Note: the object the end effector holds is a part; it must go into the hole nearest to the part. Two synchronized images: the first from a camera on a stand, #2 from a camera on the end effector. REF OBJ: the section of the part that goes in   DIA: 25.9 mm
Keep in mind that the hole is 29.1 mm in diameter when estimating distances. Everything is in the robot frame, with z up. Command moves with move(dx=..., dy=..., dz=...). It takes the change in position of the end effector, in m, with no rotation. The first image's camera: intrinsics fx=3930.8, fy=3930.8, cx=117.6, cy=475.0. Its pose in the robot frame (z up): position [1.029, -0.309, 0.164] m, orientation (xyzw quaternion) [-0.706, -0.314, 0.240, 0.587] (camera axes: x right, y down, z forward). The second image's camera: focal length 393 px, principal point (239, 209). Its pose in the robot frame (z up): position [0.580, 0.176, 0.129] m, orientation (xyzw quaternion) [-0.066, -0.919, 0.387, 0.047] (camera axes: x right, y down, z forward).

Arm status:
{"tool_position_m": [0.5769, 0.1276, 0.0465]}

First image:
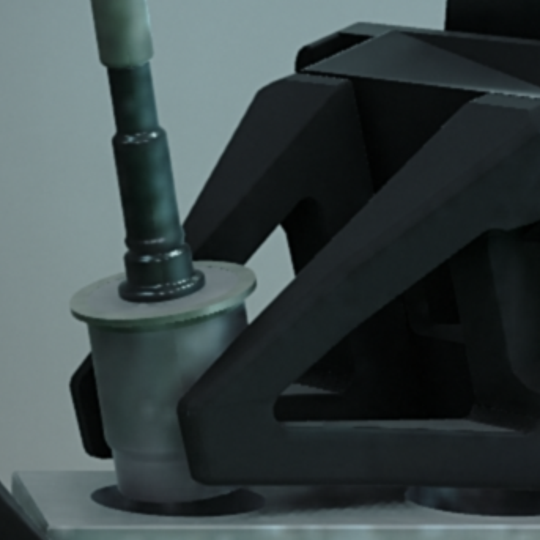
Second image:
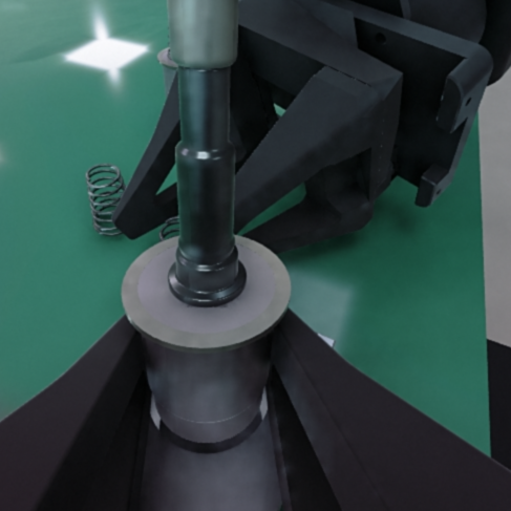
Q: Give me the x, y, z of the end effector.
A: [0.5769, 0.1276, 0.0465]
